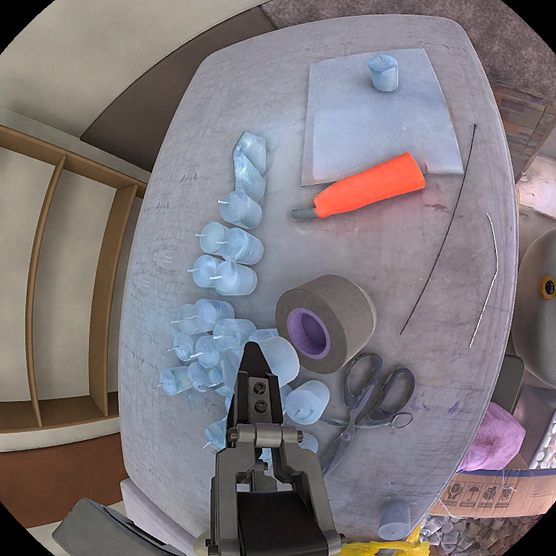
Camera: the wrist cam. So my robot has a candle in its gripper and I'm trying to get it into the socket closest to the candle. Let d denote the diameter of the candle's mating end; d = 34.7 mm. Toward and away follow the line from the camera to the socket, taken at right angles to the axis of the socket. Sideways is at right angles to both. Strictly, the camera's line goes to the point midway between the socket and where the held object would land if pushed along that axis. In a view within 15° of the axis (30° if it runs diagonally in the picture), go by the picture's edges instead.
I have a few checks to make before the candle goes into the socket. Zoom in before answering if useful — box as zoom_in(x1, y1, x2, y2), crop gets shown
zoom_in(180, 240, 360, 420)
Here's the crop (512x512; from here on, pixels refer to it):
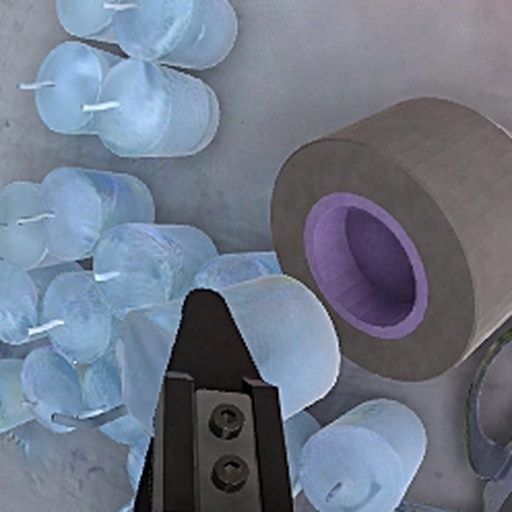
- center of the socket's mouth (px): (361, 268)
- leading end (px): (295, 335)
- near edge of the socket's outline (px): (400, 241)
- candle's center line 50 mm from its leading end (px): (119, 406)
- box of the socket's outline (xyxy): [312, 205, 416, 327]
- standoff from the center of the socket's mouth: 24.4 mm
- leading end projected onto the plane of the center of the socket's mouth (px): (360, 292)
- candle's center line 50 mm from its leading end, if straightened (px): (129, 437)
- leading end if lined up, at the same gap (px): (295, 310)
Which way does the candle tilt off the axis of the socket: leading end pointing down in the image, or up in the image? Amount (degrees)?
down, 8°
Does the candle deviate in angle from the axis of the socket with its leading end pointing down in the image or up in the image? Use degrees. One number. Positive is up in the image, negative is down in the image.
-8
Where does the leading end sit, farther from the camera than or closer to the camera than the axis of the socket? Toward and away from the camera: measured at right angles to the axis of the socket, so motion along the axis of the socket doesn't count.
farther
